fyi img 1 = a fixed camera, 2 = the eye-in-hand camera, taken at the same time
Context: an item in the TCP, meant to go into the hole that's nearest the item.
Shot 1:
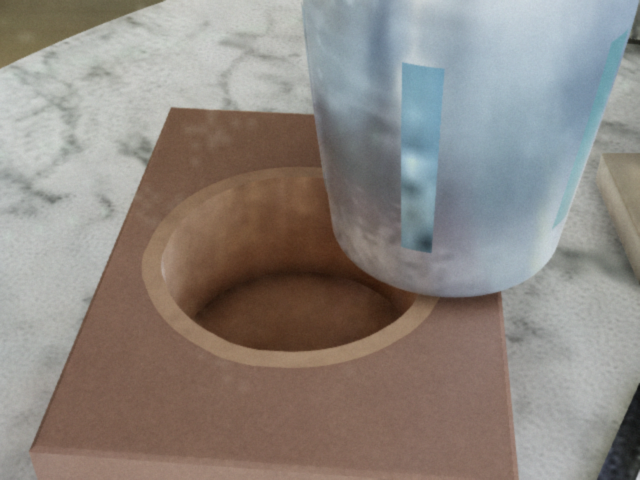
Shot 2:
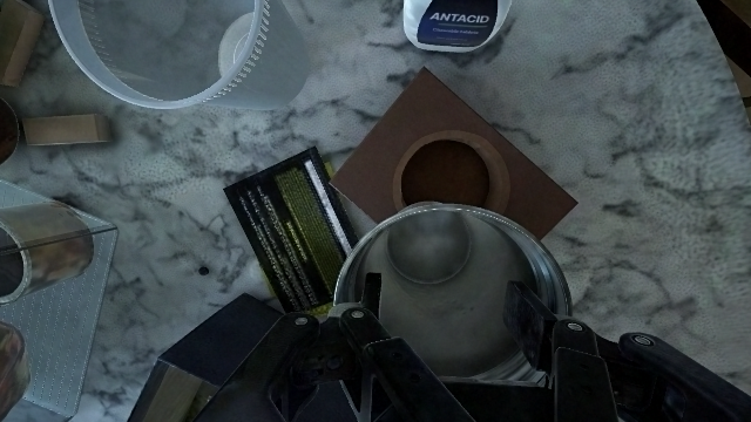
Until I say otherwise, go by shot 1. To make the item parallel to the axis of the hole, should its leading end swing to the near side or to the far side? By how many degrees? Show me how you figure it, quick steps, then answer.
If it were straight, the item would be seen about 52° from end-on
It's seen about 52° from end-on
Its back end leans 52 - 52 = 0°
Answer: 0°
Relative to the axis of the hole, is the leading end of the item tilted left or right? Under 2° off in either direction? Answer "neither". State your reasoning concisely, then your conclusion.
Leading end at [441, 227]
50 mm back along its center line: [457, 73]
If it were straight, that would be at [458, 74]
The difference has a component of 0.2 px left
At about 3.95 px/mm, that's 0.2 / 3.95 = 0.1 mm
Its back end leans asin(0.1 / 50) = 0° that way
Answer: neither
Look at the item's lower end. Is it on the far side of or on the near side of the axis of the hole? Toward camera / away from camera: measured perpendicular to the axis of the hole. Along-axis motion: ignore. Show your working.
Leading end at [441, 227], hole at [295, 254]
Gap along the axis ≈ 0.6 mm
Pushed straight in, it lands at [440, 229]
Its miss has a component of 32.0 px to the far side
Scale that way ≈ 2.23 px/mm
Offset = 32.0 / 2.23 = 14.3 mm
Answer: far side
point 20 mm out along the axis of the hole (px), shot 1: [294, 197]
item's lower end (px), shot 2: [428, 242]
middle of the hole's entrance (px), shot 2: [450, 188]
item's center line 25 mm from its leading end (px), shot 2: [431, 251]
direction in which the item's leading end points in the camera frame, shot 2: [0.08, -0.18, 0.98]
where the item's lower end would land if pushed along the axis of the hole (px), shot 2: [428, 242]
